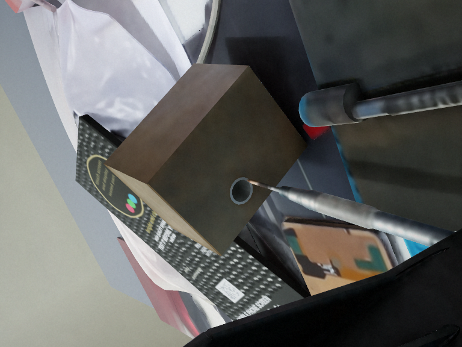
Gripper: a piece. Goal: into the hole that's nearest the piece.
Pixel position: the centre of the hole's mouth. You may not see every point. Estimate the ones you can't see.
(241, 190)

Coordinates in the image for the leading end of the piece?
(247, 180)

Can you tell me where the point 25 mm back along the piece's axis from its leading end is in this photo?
(283, 190)

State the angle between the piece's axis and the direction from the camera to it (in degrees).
34

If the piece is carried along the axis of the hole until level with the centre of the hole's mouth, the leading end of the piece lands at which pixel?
(244, 179)

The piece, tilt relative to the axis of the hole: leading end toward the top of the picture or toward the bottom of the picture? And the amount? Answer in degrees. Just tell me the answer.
1 deg down

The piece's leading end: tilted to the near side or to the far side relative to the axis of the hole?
Far side

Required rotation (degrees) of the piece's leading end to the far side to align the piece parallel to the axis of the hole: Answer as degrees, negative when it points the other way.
-3
